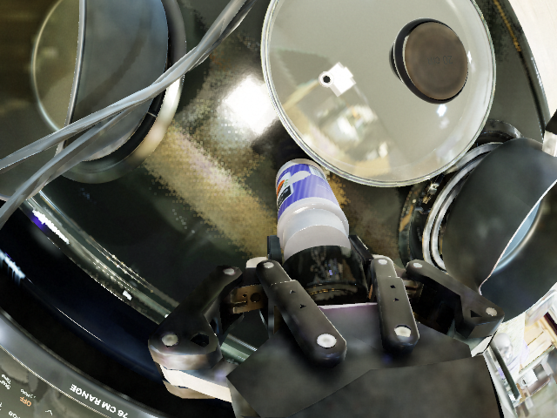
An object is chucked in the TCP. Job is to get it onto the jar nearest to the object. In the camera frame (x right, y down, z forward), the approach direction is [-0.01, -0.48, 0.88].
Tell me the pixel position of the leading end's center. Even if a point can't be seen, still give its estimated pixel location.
(321, 269)
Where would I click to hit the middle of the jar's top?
(317, 254)
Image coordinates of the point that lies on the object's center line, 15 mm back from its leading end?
(324, 293)
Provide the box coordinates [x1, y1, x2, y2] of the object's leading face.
[281, 244, 360, 288]
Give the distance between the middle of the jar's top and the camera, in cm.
14.6 cm
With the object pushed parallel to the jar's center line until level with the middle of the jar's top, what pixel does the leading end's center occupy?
(319, 260)
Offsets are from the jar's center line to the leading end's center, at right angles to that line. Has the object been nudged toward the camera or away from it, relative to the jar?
Away from it
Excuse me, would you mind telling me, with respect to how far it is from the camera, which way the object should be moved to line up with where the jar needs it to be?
Nearer the camera
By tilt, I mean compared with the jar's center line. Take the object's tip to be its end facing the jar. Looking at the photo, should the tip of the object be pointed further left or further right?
It should be pointed further left.
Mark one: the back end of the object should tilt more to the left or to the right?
right
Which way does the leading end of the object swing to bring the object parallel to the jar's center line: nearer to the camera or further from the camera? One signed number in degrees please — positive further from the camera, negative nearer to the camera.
+15.5
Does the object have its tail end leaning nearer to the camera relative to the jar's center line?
no
